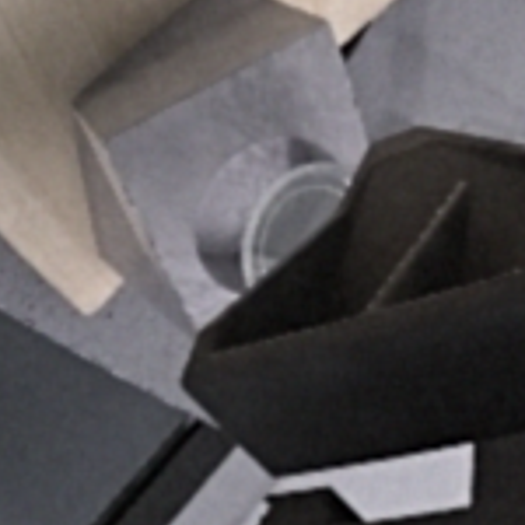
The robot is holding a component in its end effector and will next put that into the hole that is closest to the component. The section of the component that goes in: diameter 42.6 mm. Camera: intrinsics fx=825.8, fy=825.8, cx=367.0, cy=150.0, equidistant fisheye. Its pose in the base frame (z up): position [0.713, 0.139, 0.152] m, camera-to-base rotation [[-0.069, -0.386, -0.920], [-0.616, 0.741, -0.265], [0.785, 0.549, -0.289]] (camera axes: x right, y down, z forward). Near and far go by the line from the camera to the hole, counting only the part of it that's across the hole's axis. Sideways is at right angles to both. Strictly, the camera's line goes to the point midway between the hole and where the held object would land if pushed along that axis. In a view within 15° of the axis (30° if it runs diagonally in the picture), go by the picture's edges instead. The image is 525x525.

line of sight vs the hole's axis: 36 deg
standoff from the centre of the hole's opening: 24 mm
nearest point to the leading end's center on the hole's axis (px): (317, 258)
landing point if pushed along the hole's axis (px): (270, 209)
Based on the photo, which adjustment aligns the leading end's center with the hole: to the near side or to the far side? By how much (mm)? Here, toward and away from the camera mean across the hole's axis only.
far side, 3 mm
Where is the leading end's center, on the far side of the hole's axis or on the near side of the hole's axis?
near side
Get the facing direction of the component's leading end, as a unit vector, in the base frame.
[-0.67, 0.14, -0.73]
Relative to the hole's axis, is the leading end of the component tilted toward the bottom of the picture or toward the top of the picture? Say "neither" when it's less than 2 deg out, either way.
down
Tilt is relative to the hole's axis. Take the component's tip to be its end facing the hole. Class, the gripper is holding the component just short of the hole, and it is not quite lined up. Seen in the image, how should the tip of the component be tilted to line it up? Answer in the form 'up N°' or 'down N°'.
up 16°
